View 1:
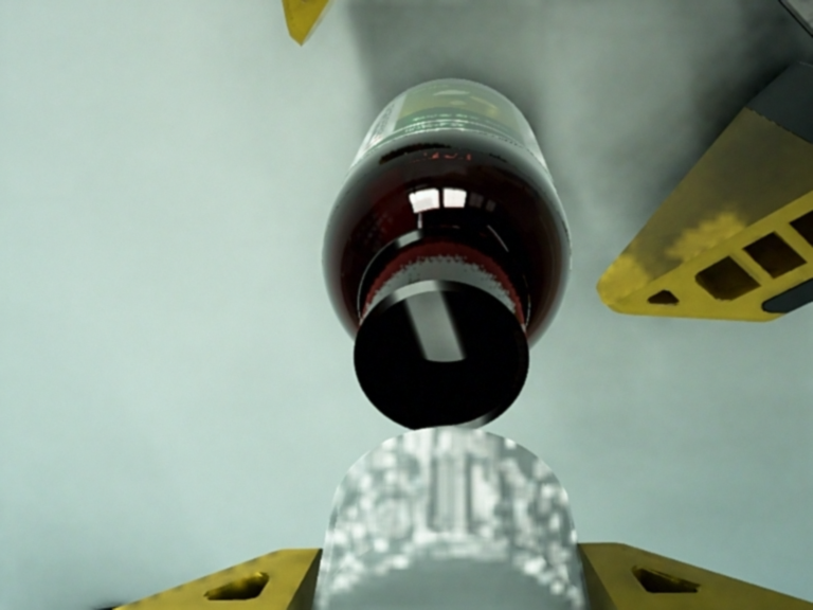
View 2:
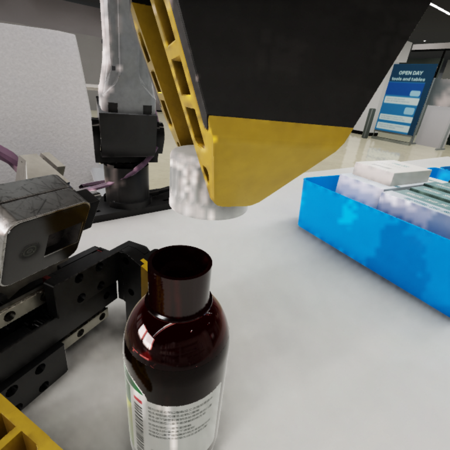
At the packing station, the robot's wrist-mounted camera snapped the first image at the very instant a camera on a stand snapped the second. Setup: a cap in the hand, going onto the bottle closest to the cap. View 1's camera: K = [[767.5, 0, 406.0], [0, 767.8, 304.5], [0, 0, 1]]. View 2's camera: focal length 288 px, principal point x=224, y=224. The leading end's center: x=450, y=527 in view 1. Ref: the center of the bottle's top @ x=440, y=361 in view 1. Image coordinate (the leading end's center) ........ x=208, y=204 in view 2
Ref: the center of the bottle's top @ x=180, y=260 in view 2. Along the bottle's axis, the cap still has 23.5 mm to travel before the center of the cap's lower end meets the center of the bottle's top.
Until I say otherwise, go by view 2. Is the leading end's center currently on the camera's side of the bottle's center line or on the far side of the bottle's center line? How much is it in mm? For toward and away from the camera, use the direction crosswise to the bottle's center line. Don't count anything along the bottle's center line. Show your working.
View 2: leading end at x=208, y=204, bottle at x=180, y=260
View 1: leading end at x=450, y=527, bottle at x=440, y=361
Let g be the gap along the axis, d the offset away from view 2's camera, and s the offset to the right in view 2
s ≈ 9.8 mm
In view 2 it looks 21.6 mm out along the axis: 0.84 g + 0.54 d - 0.03 s = 21.6
In view 1 it looks 2.1 mm across the axis (right is positive): 0.99 d - 0.17 s = 2.1
Solving: g = 23.6 mm, d = 3.8 mm
Final answer: Far side, 3.8 mm

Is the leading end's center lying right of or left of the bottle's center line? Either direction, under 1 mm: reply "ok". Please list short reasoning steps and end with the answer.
Leading end at x=208, y=204, bottle at x=180, y=260
Gap along the axis ≈ 23.5 mm
Pushed straight on, it lands at x=204, y=256
Its miss has a component of 24.2 px right
Scale that way ≈ 2.46 px/mm
Offset = 24.2 / 2.46 = 9.8 mm
Final answer: Right
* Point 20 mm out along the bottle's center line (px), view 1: x=437, y=440
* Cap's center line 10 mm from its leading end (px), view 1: x=450, y=588
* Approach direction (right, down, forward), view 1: [0.06, -0.42, 0.91]
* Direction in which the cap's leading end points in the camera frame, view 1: [0.05, -0.41, 0.91]
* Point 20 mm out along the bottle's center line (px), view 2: x=181, y=215
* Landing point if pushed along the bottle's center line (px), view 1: x=452, y=422
